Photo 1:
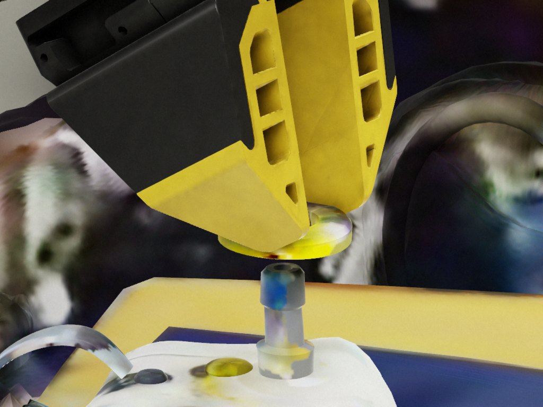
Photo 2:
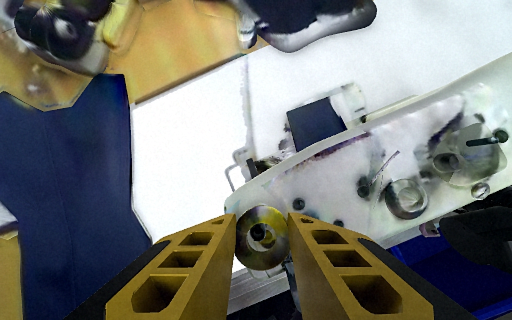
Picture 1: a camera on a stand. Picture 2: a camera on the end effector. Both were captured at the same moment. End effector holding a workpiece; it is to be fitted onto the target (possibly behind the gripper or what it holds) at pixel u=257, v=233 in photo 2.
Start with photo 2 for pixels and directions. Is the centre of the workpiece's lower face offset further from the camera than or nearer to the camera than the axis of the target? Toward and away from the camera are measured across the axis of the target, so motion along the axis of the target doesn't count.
Nearer

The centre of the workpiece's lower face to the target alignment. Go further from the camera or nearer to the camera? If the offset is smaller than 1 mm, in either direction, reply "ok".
Further

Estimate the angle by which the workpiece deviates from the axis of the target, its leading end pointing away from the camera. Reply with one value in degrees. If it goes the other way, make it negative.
1.6

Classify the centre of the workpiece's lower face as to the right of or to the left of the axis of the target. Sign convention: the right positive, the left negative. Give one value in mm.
2

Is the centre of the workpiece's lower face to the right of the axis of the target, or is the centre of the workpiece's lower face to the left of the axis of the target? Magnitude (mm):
2 mm right
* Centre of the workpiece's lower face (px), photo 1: (286, 238)
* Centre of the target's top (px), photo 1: (282, 267)
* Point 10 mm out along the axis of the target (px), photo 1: (282, 232)
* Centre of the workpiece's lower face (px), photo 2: (261, 235)
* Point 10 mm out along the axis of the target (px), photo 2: (257, 240)
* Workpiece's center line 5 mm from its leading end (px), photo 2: (261, 238)
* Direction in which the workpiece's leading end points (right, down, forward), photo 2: [0.04, 0.11, 0.99]
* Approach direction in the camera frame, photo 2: [0.04, 0.08, 1.00]
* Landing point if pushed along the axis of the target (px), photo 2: (261, 229)
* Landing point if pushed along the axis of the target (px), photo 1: (286, 271)

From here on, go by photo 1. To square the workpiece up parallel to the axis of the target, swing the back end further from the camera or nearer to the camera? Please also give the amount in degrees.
0.9 degrees further

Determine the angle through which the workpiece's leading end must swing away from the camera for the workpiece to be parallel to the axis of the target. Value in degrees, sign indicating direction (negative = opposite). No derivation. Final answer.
-0.9
